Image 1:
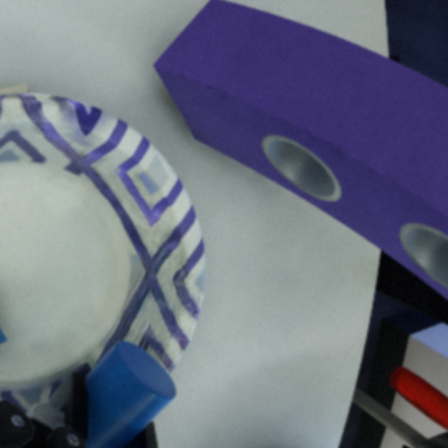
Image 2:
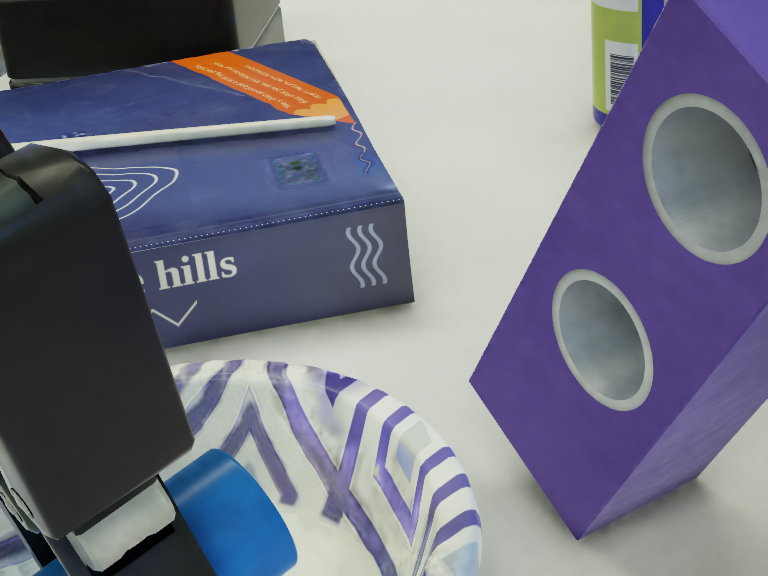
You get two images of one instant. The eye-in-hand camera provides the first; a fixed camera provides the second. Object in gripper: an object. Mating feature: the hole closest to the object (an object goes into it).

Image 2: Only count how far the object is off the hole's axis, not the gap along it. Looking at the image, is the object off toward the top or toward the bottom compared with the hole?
It's off toward the bottom of the image.
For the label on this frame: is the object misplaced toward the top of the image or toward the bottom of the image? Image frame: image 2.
Bottom
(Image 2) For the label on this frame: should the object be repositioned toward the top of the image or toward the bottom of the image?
Top
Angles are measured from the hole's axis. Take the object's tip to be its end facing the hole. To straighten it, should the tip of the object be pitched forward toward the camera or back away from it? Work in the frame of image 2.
The tip should be pitched back away from the camera.
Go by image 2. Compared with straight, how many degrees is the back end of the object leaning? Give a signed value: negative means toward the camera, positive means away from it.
+4°
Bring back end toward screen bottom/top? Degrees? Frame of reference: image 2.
Toward screen top, 13°
